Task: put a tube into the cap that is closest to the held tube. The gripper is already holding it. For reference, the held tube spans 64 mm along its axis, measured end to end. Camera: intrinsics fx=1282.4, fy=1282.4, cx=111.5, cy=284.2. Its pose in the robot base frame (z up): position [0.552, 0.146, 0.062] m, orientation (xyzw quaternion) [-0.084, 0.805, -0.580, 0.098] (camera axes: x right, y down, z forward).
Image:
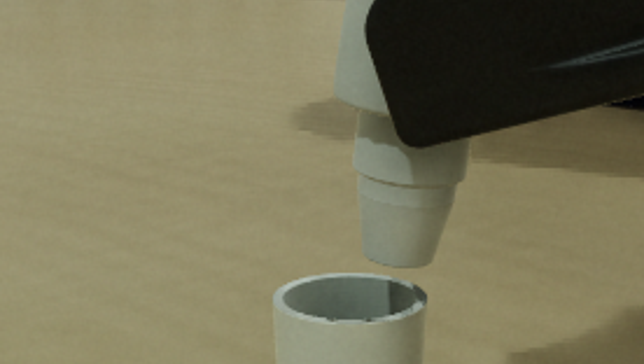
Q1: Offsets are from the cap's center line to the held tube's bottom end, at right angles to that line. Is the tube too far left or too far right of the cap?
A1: right

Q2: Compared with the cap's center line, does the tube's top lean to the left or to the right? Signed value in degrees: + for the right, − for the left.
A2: 6.4

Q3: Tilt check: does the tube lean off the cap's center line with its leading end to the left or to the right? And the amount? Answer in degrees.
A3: left, 6.4 degrees

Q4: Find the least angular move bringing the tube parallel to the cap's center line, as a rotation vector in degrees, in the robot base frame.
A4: [1, 7, 0]

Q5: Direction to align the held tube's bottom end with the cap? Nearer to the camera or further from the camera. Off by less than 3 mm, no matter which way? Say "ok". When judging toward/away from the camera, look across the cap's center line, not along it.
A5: ok

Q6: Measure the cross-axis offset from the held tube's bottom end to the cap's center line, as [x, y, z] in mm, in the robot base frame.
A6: [4.6, 0.3, 0.0]

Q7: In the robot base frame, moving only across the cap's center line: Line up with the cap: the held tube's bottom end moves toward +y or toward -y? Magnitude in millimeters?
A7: 0 mm

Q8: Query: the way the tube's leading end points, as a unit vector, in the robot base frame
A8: [0.11, -0.02, -0.99]

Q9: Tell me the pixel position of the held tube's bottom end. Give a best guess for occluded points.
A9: [397, 260]

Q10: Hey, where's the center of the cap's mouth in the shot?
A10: [349, 297]

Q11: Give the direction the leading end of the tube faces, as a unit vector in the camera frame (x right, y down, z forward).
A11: [-0.04, 0.93, 0.36]

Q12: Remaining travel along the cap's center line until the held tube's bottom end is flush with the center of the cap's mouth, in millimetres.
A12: 4 mm

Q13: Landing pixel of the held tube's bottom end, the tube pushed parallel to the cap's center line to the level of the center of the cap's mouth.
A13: [396, 297]

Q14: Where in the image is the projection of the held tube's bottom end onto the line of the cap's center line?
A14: [348, 260]

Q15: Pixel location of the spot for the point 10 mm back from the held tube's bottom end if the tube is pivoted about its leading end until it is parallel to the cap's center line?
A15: [397, 159]

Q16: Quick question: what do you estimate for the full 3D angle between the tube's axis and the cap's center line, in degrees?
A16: 6.7 degrees
